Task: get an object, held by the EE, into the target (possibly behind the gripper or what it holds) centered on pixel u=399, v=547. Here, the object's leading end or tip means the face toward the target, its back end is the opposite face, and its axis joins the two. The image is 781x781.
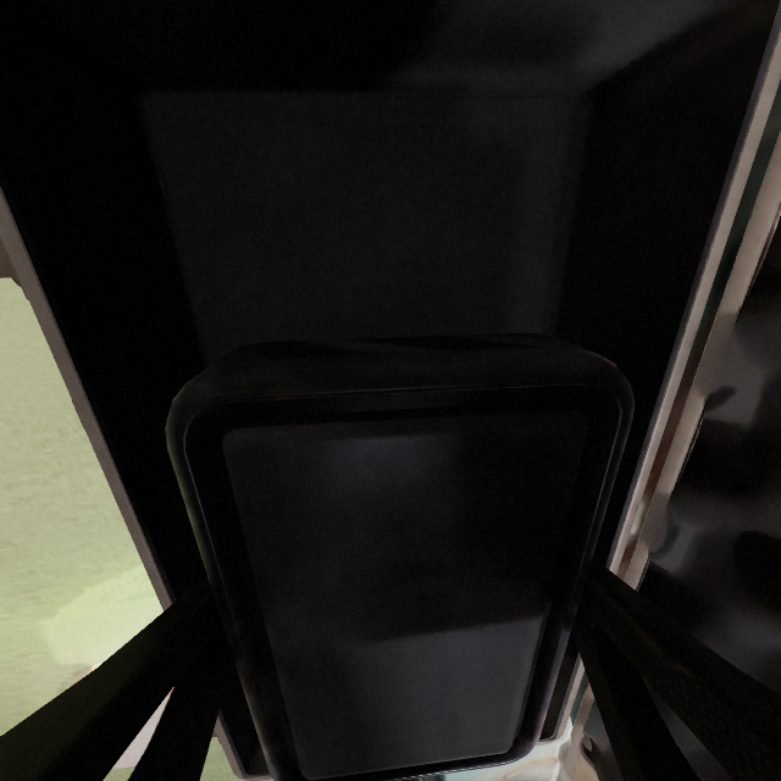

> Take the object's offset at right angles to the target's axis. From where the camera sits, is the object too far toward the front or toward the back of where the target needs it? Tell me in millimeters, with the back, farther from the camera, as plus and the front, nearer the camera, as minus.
+8 mm

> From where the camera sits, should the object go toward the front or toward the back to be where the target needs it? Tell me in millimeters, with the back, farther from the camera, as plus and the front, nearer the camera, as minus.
-8 mm
